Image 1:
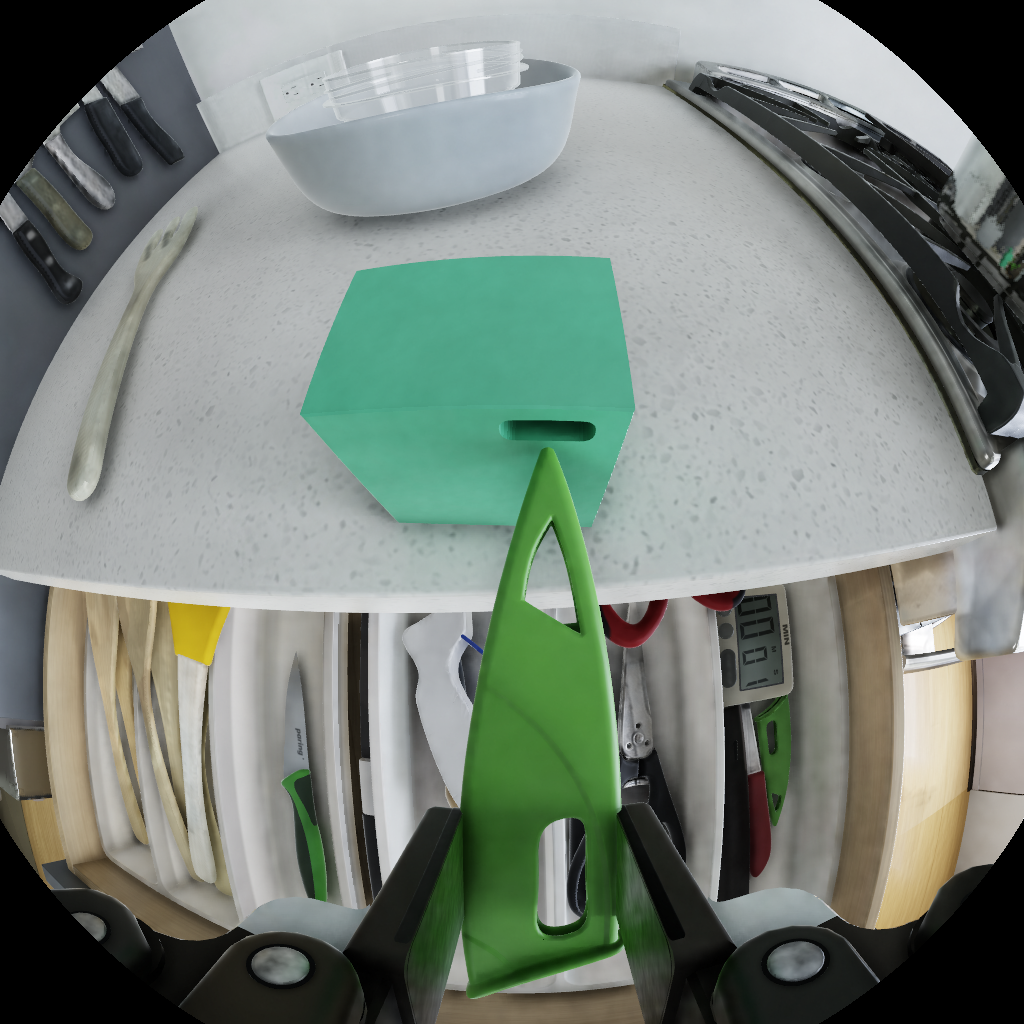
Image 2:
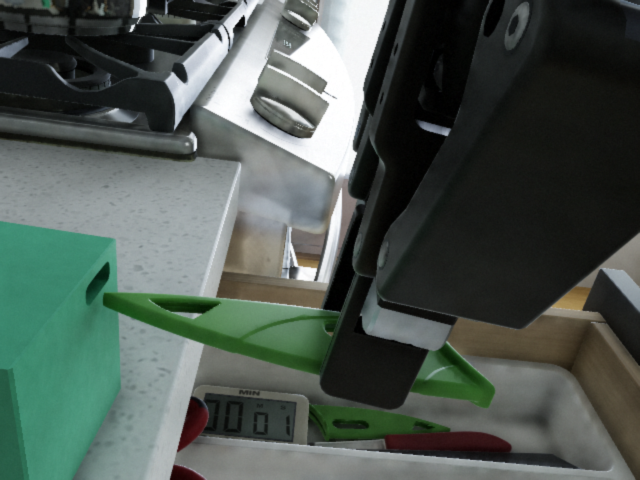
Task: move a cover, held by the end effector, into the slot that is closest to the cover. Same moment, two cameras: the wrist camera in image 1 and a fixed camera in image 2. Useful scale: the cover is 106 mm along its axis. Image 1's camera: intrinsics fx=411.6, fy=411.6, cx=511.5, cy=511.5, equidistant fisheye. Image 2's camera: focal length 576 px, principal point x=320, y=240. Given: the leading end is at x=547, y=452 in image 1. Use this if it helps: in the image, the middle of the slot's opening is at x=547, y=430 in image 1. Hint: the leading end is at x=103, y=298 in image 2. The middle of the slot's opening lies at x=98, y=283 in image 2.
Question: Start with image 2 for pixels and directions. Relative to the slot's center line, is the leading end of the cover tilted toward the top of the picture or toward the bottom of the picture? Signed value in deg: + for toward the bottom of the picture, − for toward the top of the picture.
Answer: -3
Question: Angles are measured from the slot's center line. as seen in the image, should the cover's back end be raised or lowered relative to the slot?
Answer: it should be raised.
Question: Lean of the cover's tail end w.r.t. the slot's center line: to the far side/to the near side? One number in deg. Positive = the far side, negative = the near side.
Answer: 2
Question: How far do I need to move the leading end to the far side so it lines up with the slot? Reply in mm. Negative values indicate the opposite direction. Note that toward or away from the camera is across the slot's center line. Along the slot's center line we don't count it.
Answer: -3.1
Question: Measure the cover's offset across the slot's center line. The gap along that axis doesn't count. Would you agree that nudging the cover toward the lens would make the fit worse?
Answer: No
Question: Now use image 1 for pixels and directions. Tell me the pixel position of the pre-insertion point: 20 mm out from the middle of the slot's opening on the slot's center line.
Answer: x=546, y=551
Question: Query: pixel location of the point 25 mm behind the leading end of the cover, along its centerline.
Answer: x=544, y=600
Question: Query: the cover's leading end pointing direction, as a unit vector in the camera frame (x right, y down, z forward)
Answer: [0.05, -0.96, 0.29]
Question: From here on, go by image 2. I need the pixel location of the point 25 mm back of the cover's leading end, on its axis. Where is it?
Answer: x=195, y=317
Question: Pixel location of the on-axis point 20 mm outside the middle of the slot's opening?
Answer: x=173, y=294
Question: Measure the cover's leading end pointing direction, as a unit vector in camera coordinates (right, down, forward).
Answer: [-0.98, -0.20, -0.03]
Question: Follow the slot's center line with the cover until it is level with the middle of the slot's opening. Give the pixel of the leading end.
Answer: x=99, y=298
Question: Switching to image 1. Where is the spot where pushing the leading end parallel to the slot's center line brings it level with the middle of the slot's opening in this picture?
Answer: x=547, y=445
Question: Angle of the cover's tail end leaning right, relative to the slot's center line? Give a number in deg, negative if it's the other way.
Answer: 0
